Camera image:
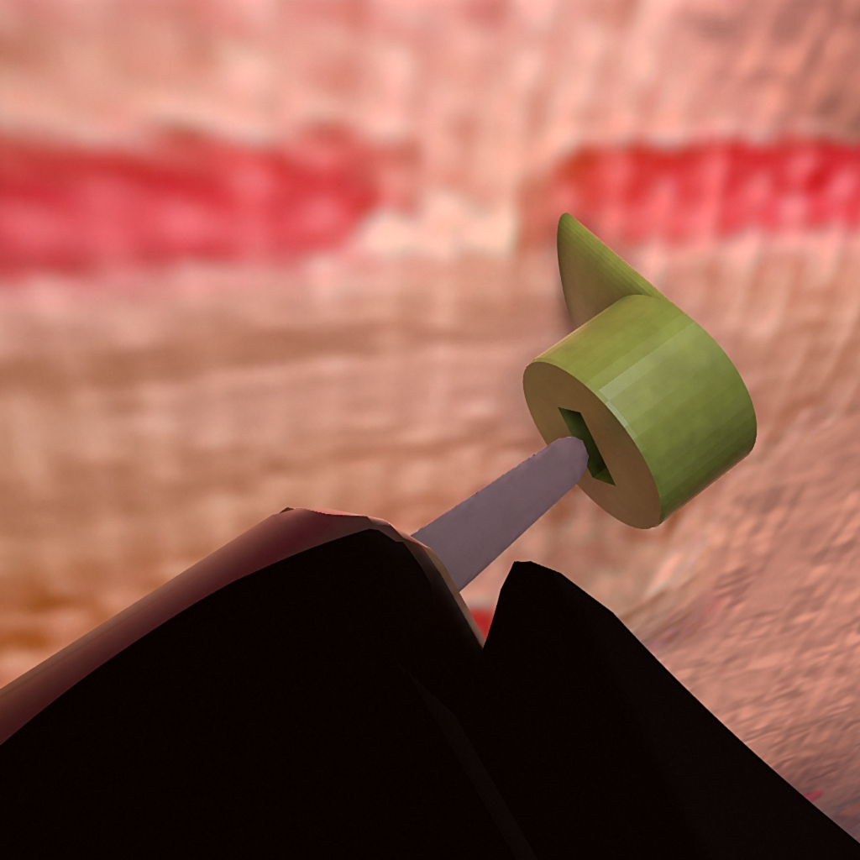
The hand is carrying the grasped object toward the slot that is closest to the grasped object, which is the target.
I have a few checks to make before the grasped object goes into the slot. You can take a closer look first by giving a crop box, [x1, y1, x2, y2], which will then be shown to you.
[360, 340, 650, 630]
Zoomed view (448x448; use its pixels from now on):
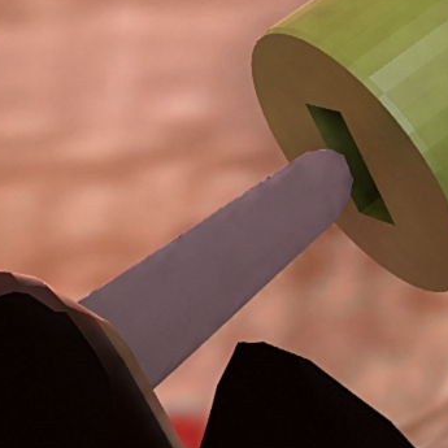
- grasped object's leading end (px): (349, 165)
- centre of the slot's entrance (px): (350, 164)
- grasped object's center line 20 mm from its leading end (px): (168, 297)
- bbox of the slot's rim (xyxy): [303, 100, 397, 229]
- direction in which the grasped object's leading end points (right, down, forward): [0.79, -0.52, 0.32]
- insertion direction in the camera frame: [0.80, -0.56, 0.21]
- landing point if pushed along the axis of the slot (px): (368, 151)
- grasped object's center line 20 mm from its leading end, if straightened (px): (163, 302)
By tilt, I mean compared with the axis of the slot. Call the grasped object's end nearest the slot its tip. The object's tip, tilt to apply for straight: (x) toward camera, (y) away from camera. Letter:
x
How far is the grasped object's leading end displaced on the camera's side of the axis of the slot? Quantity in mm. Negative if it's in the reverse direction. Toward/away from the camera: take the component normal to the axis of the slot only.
+5.3
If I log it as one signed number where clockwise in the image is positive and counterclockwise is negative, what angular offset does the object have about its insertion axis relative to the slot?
-6°
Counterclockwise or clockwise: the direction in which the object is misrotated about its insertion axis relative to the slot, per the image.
counterclockwise
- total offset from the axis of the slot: 5.3 mm
